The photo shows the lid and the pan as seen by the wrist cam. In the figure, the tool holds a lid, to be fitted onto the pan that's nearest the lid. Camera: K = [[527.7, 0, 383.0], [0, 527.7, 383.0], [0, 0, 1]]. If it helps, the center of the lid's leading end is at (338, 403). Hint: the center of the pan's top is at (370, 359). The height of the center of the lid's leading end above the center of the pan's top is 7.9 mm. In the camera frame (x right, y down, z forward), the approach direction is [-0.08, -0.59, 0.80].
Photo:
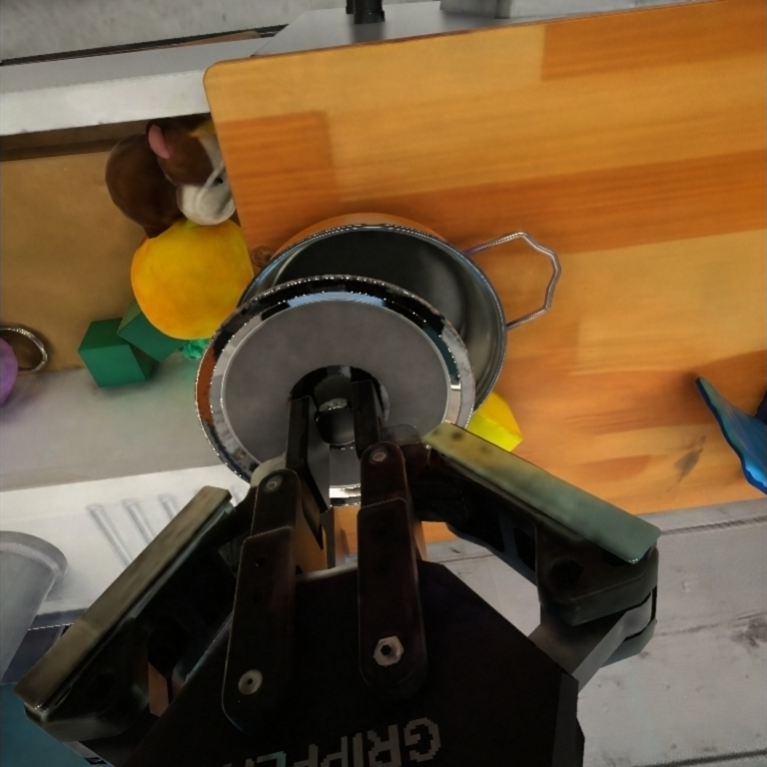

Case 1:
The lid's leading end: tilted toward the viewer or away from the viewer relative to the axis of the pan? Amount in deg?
4° away

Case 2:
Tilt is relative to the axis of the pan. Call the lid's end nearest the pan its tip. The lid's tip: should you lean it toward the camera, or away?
toward

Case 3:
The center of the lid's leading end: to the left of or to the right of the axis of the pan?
Left

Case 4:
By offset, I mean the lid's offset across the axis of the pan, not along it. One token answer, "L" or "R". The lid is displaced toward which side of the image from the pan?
L

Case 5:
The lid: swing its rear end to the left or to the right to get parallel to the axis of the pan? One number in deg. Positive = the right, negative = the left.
0

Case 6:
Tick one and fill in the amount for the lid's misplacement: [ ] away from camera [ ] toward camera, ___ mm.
Away from camera, 13 mm

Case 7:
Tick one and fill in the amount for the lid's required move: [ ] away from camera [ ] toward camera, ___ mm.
Toward camera, 13 mm
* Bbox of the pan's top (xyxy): [229, 225, 508, 458]
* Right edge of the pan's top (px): (507, 351)
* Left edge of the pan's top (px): (230, 368)
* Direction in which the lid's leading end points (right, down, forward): [-0.09, -0.54, 0.84]
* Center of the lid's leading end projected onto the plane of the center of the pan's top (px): (338, 390)
